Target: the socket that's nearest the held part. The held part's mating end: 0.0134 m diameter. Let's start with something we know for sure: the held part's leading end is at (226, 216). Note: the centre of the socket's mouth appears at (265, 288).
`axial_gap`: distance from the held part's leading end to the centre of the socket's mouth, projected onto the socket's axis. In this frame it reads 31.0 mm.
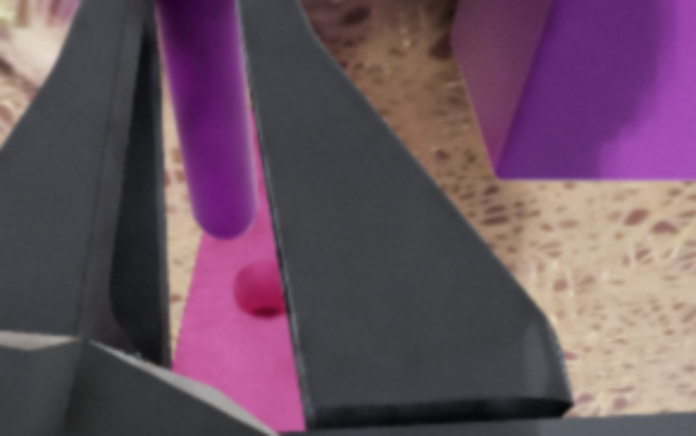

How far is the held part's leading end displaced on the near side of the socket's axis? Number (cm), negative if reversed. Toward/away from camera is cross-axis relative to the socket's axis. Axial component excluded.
0.35
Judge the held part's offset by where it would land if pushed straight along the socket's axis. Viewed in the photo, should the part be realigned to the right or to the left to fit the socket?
Right
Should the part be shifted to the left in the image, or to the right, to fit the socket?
It should be shifted to the right.
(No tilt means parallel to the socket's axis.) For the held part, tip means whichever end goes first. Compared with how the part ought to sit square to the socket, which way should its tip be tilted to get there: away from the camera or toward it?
Toward it
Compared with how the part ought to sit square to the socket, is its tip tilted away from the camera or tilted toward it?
Away from the camera
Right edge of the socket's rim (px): (299, 285)
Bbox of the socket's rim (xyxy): [231, 260, 299, 318]
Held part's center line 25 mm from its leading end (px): (214, 136)
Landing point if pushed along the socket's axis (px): (237, 305)
